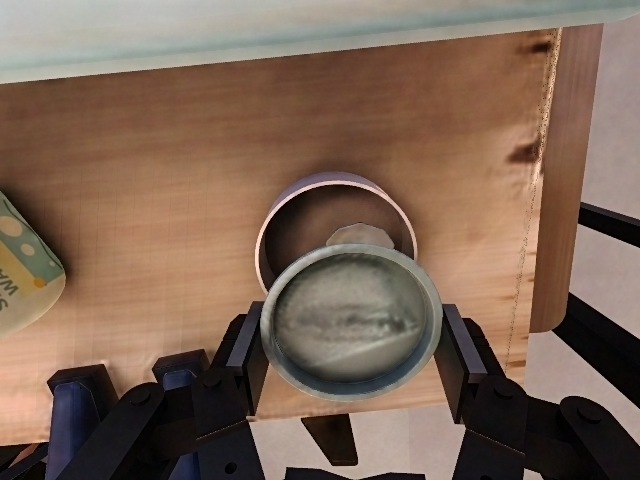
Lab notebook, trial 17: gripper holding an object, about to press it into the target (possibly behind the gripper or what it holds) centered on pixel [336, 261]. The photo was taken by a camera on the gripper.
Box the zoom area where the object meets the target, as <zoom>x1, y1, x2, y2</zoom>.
<zoom>140, 100, 520, 480</zoom>
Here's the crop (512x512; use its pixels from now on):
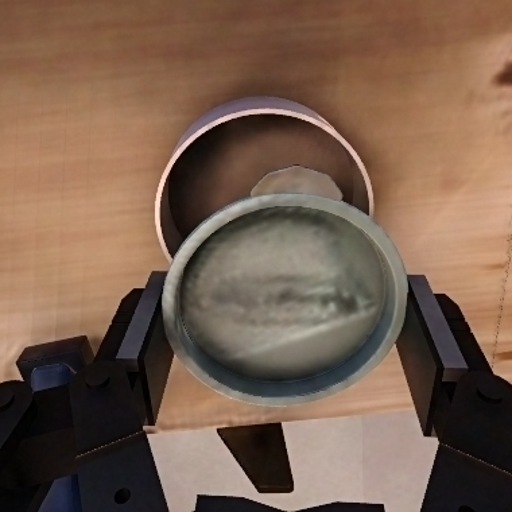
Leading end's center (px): (282, 292)
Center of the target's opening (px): (264, 217)
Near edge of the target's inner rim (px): (246, 114)
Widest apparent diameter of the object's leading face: 200 px
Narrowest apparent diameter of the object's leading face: 173 px
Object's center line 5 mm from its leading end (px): (284, 302)
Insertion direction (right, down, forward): [-0.02, -0.32, 0.95]
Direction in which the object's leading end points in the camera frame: [-0.04, -0.34, 0.94]
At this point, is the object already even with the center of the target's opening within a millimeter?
No
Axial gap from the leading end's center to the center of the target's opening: 7.8 mm
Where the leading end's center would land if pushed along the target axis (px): (279, 278)
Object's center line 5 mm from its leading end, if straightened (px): (284, 302)
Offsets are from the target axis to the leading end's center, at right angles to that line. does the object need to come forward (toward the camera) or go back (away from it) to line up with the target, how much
forward, 20.1 mm
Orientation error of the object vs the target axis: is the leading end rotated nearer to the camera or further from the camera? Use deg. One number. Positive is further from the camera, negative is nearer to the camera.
-1.0
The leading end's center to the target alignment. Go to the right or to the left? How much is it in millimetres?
1.3 mm left
